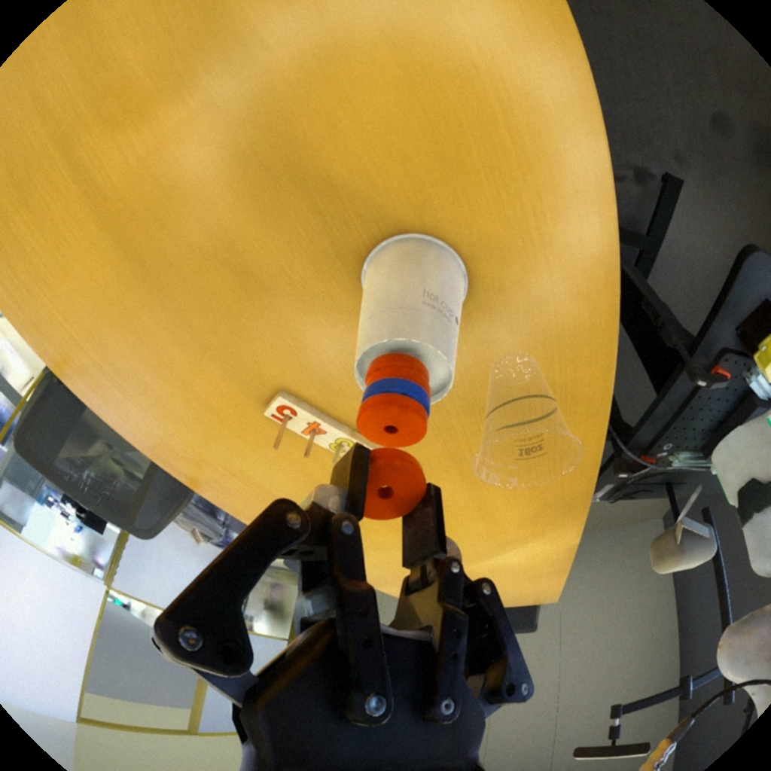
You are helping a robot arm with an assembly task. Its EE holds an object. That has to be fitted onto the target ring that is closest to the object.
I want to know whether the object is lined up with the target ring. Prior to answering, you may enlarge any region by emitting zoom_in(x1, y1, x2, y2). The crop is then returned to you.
zoom_in(310, 370, 500, 560)
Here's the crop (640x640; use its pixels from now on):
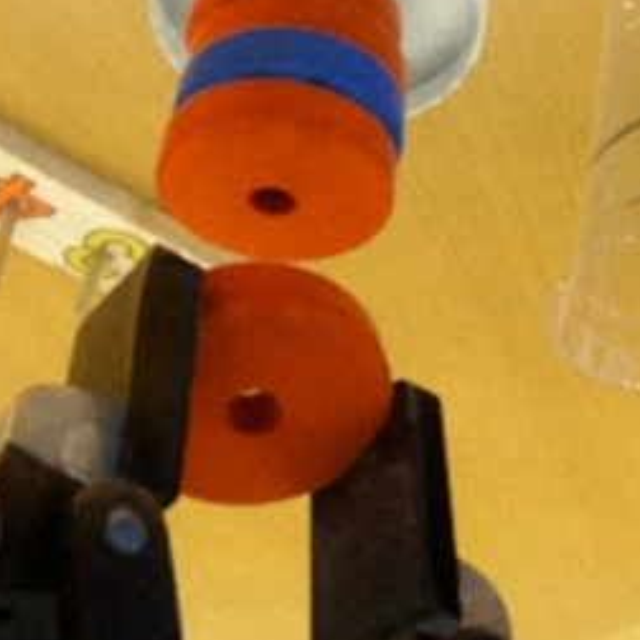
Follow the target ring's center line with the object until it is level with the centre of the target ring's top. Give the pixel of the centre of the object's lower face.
[272, 194]
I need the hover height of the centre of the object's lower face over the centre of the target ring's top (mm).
29.8 mm
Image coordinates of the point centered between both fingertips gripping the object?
[263, 351]
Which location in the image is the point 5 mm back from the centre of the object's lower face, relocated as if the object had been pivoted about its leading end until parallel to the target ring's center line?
[242, 399]
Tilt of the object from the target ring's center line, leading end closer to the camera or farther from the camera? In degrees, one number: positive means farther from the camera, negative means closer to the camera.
26
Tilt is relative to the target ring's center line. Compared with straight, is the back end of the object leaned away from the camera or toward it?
Toward the camera
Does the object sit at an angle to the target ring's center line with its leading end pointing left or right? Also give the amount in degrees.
left, 11 degrees
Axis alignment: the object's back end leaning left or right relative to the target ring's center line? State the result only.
right
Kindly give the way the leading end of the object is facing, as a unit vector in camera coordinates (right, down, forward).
[-0.10, -0.39, 0.91]
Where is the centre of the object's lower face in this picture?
[247, 367]
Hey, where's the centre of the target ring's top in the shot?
[272, 202]
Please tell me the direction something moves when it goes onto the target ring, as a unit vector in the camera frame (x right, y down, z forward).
[0.12, -0.74, 0.66]
